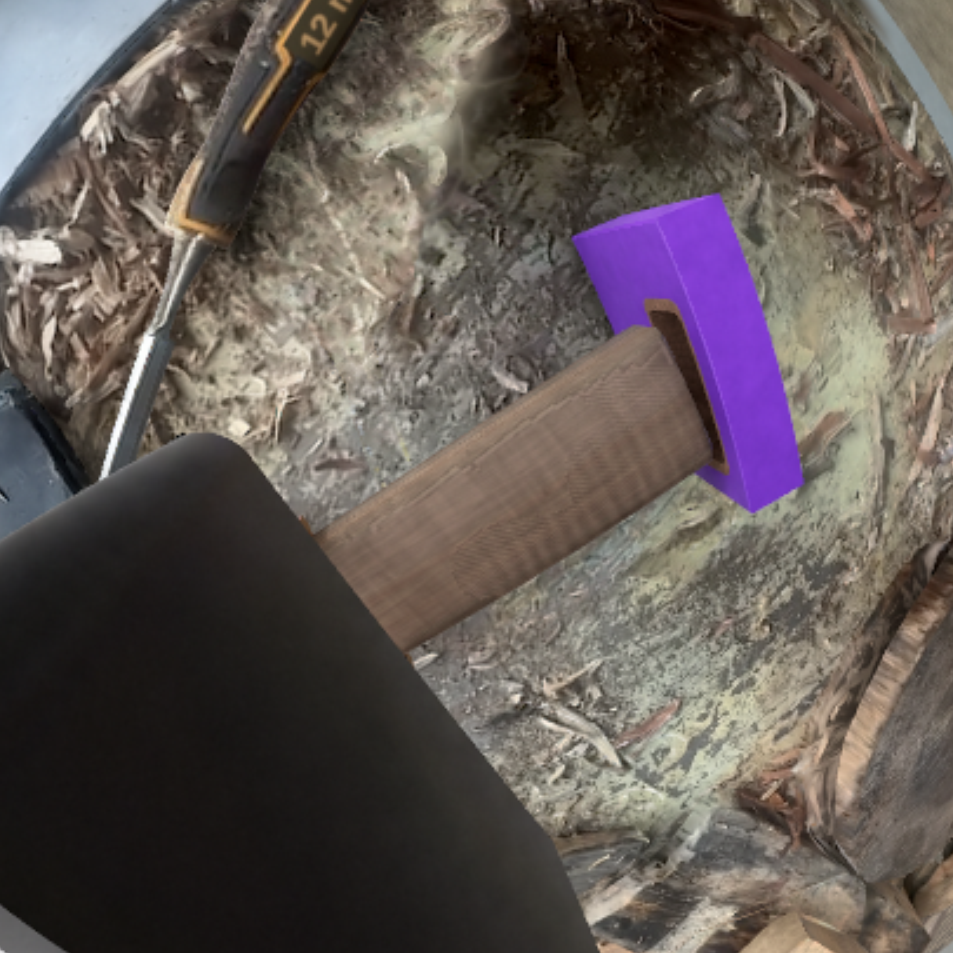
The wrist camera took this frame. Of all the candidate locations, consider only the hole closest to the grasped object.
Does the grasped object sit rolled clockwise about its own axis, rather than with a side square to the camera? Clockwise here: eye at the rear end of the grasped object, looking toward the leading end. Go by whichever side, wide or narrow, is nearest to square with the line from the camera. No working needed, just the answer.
yes
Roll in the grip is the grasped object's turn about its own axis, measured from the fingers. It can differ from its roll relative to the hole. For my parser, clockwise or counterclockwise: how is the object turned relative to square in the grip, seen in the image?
clockwise
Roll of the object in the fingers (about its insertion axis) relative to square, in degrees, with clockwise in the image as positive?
2.9°
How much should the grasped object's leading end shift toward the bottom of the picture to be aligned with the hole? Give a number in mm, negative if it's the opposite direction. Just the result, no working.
0.5
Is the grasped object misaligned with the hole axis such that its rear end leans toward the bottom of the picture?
yes
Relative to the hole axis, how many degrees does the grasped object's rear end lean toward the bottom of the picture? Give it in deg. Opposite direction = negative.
6.2
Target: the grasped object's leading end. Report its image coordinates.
(679, 389)
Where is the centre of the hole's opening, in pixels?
(689, 386)
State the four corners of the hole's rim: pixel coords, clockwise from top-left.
(646, 309), (677, 312), (726, 467), (695, 448)
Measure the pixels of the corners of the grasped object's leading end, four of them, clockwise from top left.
(636, 322), (662, 325), (718, 458), (692, 444)
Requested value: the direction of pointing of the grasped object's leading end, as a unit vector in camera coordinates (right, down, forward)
[0.82, -0.53, -0.22]
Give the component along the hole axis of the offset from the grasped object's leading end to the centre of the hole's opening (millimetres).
4.4 mm
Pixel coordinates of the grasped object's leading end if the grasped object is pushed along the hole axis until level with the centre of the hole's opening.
(690, 384)
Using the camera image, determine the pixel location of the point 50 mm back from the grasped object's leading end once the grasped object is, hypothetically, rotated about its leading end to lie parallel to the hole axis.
(542, 458)
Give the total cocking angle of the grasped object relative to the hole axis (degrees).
6.2 deg
